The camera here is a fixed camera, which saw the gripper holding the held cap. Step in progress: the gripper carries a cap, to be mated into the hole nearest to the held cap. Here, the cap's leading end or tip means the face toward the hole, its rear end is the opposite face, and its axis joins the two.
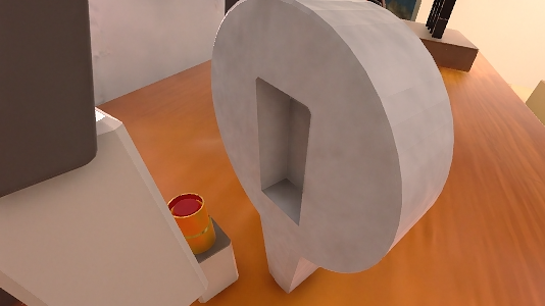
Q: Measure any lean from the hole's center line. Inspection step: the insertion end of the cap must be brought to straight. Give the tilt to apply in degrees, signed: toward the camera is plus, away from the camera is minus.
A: 4.9°
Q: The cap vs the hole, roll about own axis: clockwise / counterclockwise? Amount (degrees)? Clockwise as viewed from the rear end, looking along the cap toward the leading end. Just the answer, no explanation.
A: 10.4° counterclockwise
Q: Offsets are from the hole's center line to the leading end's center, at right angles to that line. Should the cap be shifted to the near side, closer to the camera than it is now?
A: No
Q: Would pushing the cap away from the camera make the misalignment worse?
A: No
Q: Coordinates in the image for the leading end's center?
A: [154, 203]
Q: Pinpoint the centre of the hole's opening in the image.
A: [279, 160]
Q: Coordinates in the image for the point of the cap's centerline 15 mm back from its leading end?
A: [66, 248]
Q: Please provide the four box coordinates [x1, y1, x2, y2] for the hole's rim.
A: [255, 74, 311, 226]
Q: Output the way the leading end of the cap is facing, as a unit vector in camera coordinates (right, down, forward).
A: [0.59, -0.49, 0.64]
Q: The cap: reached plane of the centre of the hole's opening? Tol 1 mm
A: no
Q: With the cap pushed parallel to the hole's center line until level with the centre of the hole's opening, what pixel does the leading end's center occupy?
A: [284, 149]
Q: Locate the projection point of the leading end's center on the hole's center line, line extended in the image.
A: [158, 214]
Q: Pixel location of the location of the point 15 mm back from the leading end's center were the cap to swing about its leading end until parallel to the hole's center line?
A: [62, 241]
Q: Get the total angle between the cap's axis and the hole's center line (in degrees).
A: 7.7
